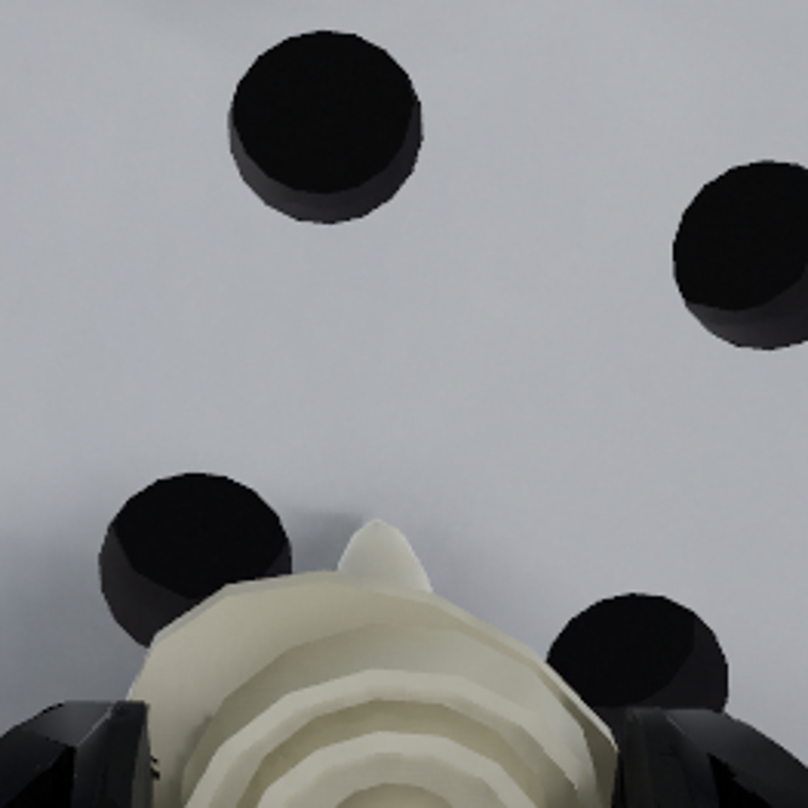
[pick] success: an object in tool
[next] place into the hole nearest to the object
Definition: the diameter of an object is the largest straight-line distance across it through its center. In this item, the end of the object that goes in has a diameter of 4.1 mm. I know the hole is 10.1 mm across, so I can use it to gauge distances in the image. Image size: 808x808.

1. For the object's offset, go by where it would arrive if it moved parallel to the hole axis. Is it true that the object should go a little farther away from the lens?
Yes

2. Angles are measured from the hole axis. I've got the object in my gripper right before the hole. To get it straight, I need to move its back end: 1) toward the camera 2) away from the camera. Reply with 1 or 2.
1

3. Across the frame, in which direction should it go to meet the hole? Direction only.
left
